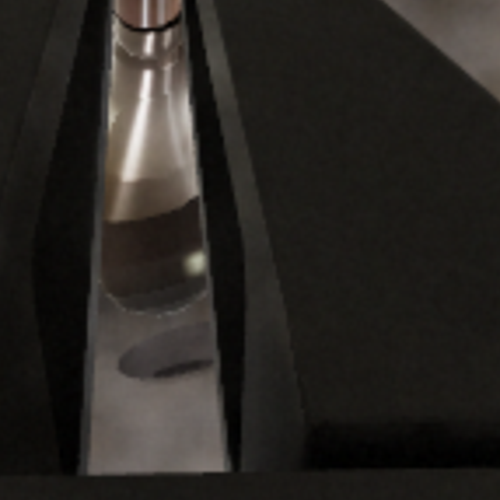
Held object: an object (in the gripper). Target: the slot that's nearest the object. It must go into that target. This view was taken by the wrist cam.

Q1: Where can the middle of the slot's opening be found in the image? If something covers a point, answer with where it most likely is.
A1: (183, 349)
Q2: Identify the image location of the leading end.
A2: (171, 310)
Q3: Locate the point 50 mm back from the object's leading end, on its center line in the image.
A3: (157, 104)
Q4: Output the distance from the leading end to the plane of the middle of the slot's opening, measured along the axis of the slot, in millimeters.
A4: 4.4 mm
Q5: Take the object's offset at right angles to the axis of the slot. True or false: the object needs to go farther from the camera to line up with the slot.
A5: False
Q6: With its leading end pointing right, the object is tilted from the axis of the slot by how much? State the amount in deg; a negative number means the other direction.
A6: +2
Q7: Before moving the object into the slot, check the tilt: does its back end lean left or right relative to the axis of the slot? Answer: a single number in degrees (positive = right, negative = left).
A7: -2
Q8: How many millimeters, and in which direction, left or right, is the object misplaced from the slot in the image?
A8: 2.0 mm, left
